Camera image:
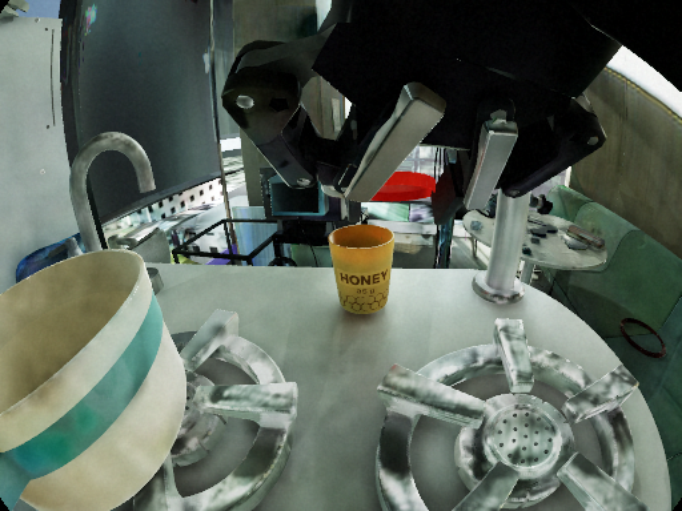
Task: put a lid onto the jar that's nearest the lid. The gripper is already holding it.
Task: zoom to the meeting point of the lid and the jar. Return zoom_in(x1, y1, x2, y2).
zoom_in(320, 100, 530, 310)
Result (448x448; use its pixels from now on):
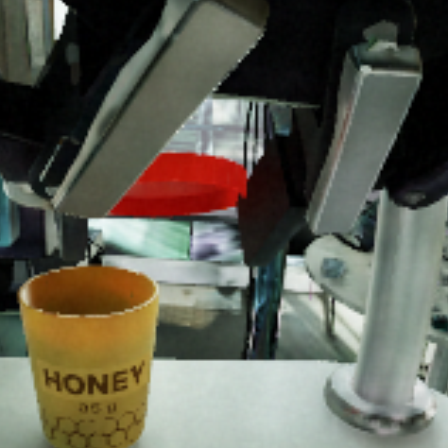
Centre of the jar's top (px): (88, 288)
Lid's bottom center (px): (161, 201)
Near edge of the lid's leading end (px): (167, 180)
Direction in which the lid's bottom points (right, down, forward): [0.02, 1.00, 0.00]
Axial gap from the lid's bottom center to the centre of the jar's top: 30.0 mm
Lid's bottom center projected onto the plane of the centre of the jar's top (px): (160, 297)

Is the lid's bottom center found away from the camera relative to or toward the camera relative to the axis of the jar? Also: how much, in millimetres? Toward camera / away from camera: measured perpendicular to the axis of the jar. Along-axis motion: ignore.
Hard to tell from this view: somewhere between 10.0 mm toward and 0.0 mm. A closer look or another angle would help.

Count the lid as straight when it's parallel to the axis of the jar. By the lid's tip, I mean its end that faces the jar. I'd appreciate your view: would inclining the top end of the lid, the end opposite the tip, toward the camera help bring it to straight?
Yes
